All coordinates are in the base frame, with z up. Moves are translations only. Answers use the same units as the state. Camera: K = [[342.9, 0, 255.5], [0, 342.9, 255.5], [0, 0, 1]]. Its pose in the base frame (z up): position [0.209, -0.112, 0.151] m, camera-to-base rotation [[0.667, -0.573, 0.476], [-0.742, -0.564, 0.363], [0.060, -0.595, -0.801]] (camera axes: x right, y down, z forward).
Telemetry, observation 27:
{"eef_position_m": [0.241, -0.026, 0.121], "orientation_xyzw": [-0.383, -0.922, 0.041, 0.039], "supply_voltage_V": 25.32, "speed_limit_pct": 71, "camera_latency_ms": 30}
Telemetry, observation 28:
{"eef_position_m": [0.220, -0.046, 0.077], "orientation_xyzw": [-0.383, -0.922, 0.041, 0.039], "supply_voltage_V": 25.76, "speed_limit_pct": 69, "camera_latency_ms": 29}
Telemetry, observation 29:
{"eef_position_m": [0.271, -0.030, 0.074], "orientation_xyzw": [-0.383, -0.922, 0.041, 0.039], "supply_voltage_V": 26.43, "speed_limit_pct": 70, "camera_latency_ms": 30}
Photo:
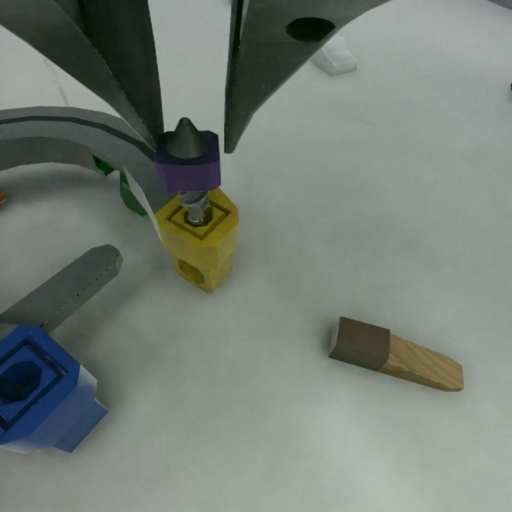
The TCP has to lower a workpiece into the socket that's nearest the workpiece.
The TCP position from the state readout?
[0.271, -0.030, 0.074]
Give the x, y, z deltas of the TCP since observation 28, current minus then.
[0.051, 0.016, -0.003]
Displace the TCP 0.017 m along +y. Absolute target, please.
[0.271, -0.013, 0.074]
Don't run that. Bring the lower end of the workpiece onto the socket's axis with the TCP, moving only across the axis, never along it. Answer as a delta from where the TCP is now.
[0.003, 0.003, 0.000]
